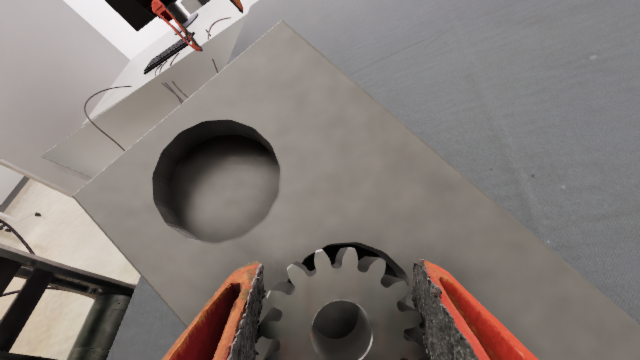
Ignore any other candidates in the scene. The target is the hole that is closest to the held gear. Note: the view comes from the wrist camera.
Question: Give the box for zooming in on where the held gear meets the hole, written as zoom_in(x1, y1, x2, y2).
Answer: zoom_in(150, 30, 480, 360)
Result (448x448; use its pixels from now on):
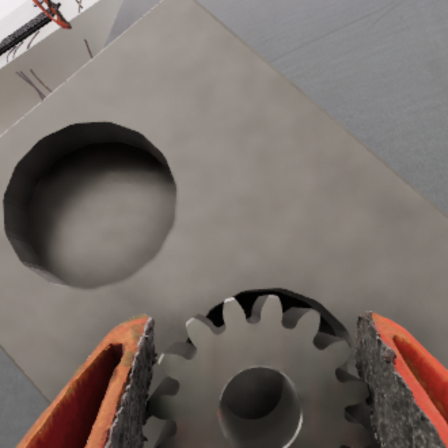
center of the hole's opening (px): (271, 384)
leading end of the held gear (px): (251, 385)
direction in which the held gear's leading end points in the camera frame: [-0.02, 0.22, 0.98]
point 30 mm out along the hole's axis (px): (288, 411)
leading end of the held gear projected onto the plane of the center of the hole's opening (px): (250, 383)
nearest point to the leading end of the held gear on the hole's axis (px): (272, 385)
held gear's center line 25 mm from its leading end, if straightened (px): (259, 407)
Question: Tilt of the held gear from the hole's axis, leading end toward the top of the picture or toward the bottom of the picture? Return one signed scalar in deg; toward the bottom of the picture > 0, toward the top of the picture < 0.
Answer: -1
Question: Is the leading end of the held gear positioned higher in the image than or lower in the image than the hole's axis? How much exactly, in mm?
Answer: 0 mm
